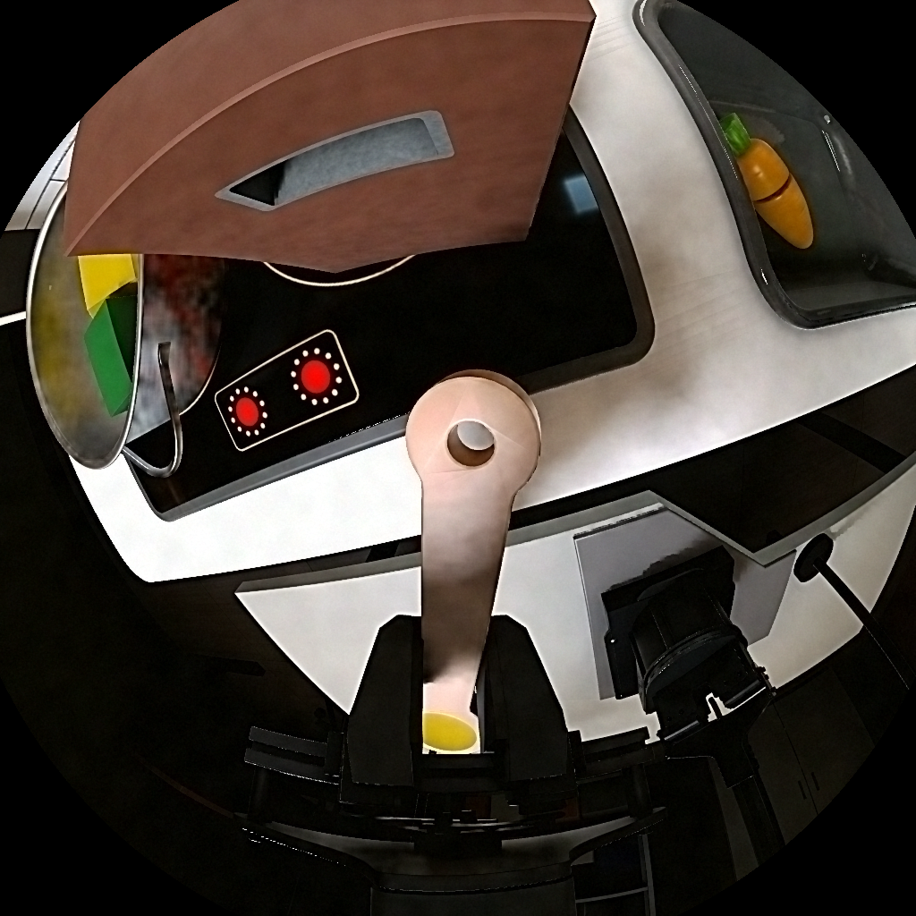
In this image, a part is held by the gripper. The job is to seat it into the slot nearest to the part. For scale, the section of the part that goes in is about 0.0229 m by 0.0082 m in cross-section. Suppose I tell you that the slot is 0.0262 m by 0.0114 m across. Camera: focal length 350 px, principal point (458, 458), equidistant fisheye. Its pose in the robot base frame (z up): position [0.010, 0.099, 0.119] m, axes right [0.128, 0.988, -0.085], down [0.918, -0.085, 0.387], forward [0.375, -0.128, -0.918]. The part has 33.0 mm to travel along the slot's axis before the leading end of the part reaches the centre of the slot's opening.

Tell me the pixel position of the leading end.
(480, 372)
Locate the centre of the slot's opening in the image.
(331, 165)
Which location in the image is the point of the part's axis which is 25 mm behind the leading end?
(468, 505)
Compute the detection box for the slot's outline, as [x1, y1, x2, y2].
[226, 116, 439, 206]
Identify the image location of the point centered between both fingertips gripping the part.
(451, 636)
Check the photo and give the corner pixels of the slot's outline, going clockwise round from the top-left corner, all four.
(226, 190), (421, 116), (439, 156), (274, 206)
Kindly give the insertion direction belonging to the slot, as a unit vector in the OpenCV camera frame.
[-0.12, -0.92, -0.38]
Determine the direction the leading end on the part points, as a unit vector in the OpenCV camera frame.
[0.07, -0.92, -0.39]
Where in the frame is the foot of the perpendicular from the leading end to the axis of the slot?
(365, 404)
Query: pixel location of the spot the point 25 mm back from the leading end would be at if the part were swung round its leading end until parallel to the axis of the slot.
(493, 505)
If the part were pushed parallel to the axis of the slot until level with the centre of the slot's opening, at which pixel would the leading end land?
(454, 180)
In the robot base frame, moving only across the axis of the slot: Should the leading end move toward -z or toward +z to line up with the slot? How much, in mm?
+z, 15.2 mm
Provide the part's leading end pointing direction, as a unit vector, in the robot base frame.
[-0.98, 0.19, 0.00]
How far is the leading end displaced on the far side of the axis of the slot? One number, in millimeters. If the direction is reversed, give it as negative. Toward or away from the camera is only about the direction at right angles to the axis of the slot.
12.2
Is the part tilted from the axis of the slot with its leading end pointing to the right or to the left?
right
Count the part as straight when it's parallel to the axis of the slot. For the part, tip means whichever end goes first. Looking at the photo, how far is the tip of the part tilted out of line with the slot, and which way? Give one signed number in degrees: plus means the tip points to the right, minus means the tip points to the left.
11°
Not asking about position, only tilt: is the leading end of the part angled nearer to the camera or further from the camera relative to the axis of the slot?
nearer
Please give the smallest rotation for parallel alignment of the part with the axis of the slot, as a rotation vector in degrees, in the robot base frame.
[0, 0, 11]
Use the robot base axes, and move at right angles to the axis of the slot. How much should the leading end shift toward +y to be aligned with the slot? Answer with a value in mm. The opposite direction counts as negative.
-14.4
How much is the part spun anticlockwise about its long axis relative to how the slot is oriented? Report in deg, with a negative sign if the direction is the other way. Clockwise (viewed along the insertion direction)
5
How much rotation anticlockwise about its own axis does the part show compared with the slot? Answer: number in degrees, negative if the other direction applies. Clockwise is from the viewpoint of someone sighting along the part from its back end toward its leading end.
5
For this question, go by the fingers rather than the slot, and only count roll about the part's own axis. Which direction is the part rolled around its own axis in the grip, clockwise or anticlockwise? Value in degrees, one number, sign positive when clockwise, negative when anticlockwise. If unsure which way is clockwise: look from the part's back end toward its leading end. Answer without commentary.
-14
